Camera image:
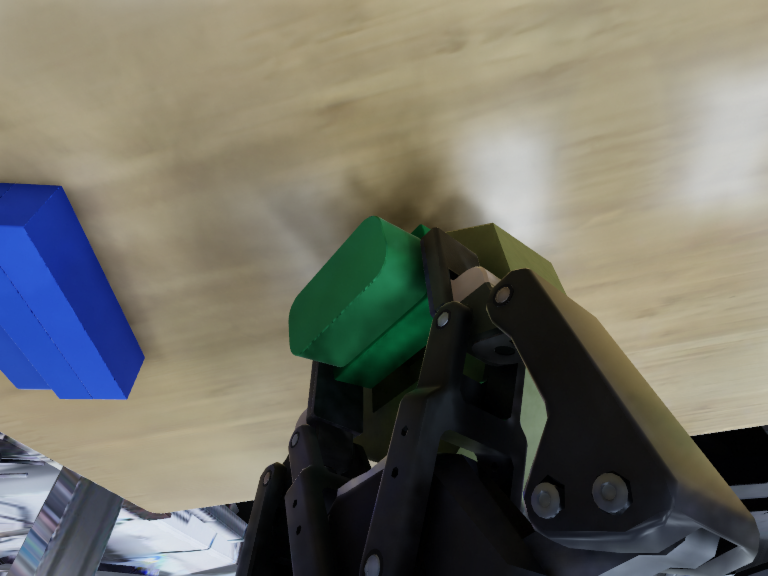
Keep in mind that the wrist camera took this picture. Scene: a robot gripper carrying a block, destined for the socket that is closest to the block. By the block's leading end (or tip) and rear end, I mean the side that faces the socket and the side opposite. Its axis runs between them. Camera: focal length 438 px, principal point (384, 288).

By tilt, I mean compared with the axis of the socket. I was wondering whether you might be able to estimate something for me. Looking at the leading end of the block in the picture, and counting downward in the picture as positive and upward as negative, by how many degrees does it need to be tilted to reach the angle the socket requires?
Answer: +4°

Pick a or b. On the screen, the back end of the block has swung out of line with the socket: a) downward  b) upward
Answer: a

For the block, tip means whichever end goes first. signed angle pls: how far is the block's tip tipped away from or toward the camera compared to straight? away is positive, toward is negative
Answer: +8°

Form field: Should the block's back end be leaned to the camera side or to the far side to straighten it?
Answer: The back end should be leaned 8° to the far side.

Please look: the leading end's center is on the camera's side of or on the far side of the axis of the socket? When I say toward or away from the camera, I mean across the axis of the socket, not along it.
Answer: Far side

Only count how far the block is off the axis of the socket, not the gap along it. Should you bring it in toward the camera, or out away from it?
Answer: In toward the camera

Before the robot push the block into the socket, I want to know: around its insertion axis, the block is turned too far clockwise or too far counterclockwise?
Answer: Too far counterclockwise

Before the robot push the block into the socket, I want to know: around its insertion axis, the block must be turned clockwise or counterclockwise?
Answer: Clockwise
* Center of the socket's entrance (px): (419, 342)
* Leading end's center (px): (411, 318)
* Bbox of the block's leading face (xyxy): [359, 241, 480, 389]
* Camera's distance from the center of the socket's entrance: 17.8 cm
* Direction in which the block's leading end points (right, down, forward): [0.76, 0.31, 0.56]
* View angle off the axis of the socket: 56°
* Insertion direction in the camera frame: [0.80, 0.41, 0.45]
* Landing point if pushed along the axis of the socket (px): (421, 323)
